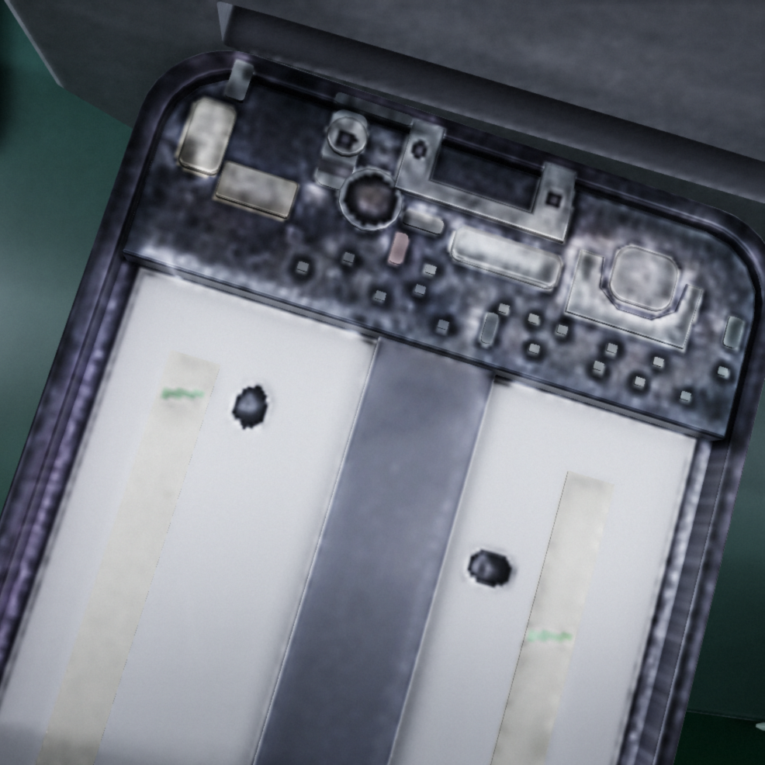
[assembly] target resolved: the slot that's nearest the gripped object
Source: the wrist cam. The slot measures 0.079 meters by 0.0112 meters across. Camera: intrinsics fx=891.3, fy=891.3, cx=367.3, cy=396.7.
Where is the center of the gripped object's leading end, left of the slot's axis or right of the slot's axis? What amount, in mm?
7.4 mm left
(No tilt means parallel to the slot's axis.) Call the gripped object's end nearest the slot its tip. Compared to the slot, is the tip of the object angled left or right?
Right.
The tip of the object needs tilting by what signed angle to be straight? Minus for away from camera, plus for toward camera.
+3.6°
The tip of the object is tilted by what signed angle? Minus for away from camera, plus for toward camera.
-3.6°
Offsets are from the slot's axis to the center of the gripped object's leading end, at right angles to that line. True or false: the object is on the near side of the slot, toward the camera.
False
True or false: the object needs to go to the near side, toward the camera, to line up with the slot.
True
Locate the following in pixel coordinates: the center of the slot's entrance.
[557, 122]
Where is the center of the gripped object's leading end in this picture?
[485, 144]
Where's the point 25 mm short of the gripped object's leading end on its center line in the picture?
[426, 347]
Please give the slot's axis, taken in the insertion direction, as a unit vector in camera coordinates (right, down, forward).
[0.25, -0.97, 0.07]
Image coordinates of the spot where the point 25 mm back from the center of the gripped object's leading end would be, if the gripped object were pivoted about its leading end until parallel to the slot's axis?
[433, 351]
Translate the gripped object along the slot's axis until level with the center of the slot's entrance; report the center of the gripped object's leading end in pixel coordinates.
[493, 113]
